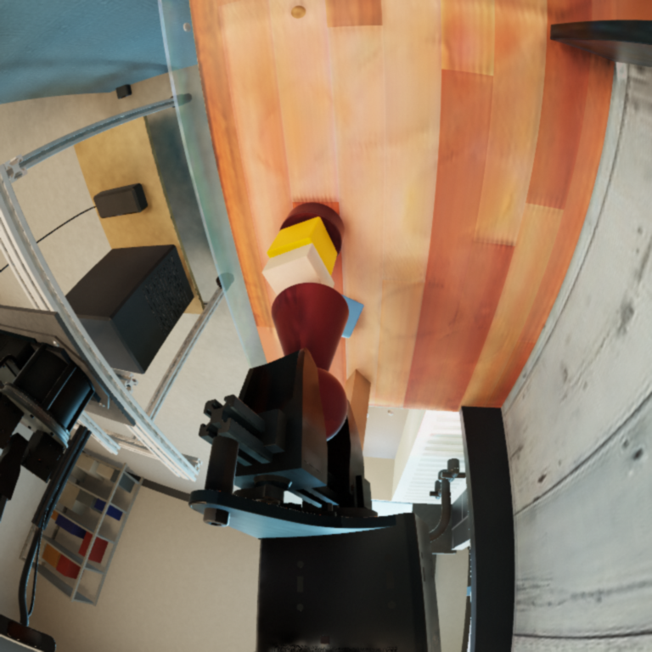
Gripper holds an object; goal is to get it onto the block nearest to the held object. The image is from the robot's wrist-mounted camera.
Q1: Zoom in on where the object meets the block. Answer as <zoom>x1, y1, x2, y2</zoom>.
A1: <zoom>220, 200, 420, 400</zoom>
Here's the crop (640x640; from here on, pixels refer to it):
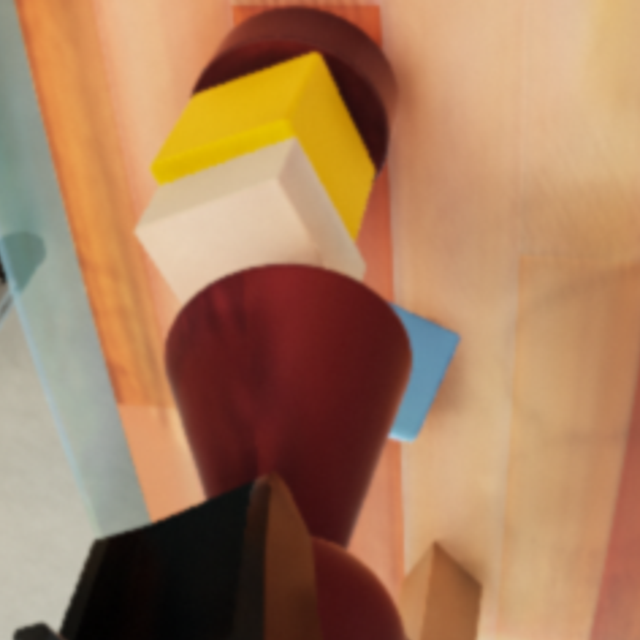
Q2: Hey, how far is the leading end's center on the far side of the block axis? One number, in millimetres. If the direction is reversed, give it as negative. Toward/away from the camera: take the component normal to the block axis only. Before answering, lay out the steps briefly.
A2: Leading end at (288, 358), block at (243, 272)
Gap along the axis ≈ 13.2 mm
Pushed straight on, it lands at (304, 307)
Its miss has a component of 11.7 px to the far side
Scale that way ≈ 4.6 px/mm
Offset = 11.7 / 4.6 = 2.5 mm
Answer: +2.5
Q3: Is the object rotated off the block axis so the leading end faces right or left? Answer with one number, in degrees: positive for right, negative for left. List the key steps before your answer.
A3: Leading end at (288, 358)
20 mm back along its center line: (285, 451)
If it were straight, that would be at (259, 448)
The difference has a component of 25.5 px right
At about 6.85 px/mm, that's 25.5 / 6.85 = 3.7 mm
Its tail end leans asin(3.7 / 20) = 11° that way, so its leading end points left
Answer: -11
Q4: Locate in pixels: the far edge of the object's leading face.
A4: (257, 440)
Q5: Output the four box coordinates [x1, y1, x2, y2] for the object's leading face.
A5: [165, 259, 411, 443]
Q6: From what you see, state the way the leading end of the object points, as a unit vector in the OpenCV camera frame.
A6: [-0.02, -0.70, 0.71]
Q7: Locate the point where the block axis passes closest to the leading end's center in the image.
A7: (223, 322)
